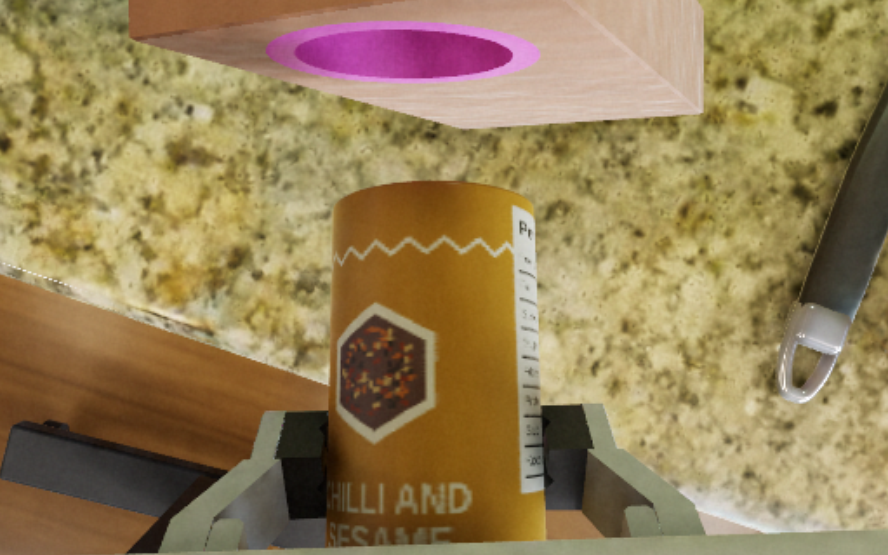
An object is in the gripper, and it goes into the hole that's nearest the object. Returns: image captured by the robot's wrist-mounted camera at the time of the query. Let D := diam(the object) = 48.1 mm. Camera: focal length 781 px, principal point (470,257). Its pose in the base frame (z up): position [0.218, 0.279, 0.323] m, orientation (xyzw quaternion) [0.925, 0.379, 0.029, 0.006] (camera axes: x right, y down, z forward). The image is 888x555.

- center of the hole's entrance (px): (404,57)
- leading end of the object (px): (433,210)
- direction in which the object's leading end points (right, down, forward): [-0.02, -0.98, 0.22]
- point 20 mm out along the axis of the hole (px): (405,141)
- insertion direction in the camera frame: [0.00, -1.00, -0.03]
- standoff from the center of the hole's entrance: 36.9 mm
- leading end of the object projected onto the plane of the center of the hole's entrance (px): (433,57)
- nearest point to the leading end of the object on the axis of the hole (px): (405,211)

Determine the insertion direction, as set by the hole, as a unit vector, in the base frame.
[-0.70, 0.71, 0.00]

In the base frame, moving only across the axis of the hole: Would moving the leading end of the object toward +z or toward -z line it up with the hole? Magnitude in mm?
-z, 0.7 mm

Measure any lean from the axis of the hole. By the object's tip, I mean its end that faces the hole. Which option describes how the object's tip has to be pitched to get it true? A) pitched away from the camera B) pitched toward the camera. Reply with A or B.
B

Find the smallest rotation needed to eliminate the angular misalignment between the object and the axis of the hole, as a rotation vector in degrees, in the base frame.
[10, 10, 0]

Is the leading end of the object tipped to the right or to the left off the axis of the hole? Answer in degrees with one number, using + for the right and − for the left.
0
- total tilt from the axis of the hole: 15°
